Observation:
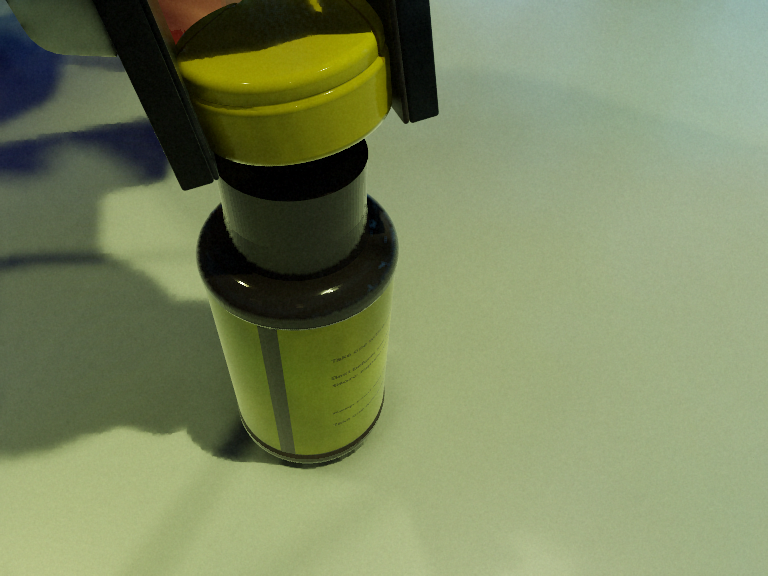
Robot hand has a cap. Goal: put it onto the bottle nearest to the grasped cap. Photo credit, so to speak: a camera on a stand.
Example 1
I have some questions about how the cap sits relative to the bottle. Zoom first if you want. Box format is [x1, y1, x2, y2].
[130, 0, 430, 300]
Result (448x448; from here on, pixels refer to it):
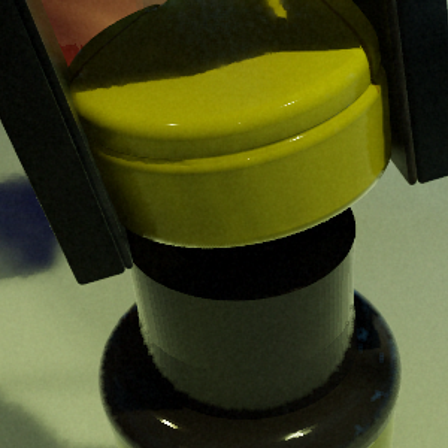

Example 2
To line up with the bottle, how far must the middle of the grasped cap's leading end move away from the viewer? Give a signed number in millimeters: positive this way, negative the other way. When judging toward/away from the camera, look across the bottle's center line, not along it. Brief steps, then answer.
Leading end at (247, 159), bottle at (240, 223)
Gap along the axis ≈ 8.3 mm
Pushed straight on, it lands at (251, 209)
Its miss has a component of 13.1 px away from the viewer
Scale that way ≈ 4.18 px/mm
Offset = 13.1 / 4.18 = 3.1 mm
Answer: -3.1

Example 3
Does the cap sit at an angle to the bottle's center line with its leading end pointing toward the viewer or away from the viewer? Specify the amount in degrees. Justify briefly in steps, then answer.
If it were straight, the cap would be seen about 58° from end-on
It's seen about 61° from end-on
Its upper end leans 61 - 58 = 3° away from the viewer, so its leading end points toward the viewer
Answer: 3° toward

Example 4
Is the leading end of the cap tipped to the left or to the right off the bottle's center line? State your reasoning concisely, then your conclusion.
Leading end at (247, 159)
10 mm back along its center line: (230, 90)
If it were straight, that would be at (241, 90)
The difference has a component of 11.0 px to the left
At about 7.81 px/mm, that's 11.0 / 7.81 = 1.4 mm
Its upper end leans asin(1.4 / 10) = 8° that way, so its leading end points to the right
Answer: Right
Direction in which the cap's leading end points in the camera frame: [0.11, 0.66, 0.74]
